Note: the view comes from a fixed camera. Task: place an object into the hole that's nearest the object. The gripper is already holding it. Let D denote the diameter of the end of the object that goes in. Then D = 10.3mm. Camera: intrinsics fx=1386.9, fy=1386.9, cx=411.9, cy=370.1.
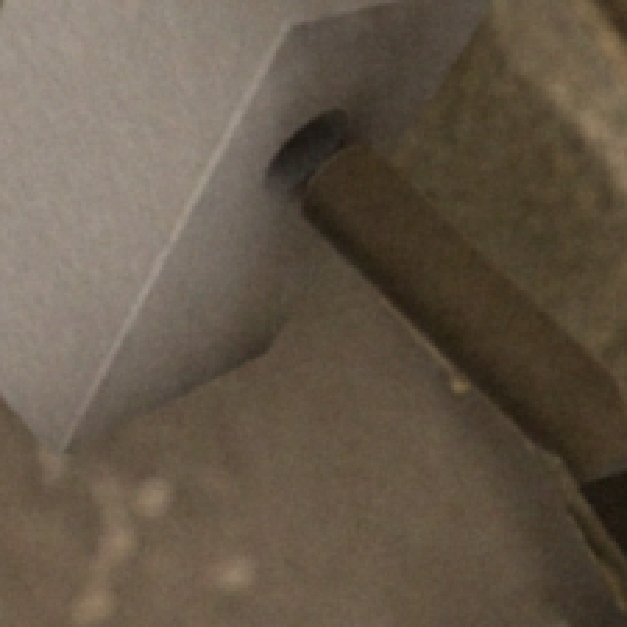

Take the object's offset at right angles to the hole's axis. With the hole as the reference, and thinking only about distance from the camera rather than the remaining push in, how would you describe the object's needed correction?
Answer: Closer to the camera
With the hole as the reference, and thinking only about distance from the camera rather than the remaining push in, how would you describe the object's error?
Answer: Further from the camera than the target
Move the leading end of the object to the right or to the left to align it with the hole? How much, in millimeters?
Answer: Left, 0.1 mm
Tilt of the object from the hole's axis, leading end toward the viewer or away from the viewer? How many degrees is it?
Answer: Away, 7 deg
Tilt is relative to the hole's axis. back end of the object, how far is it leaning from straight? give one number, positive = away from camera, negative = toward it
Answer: -7°
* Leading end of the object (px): (334, 180)
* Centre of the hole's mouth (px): (305, 151)
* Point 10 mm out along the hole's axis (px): (373, 222)
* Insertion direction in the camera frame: [-0.67, -0.71, 0.19]
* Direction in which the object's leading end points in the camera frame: [-0.67, -0.67, 0.32]
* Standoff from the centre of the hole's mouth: 1.9 mm
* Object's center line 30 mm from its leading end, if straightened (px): (538, 391)
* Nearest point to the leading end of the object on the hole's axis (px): (318, 165)
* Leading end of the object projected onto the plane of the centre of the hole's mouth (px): (322, 167)
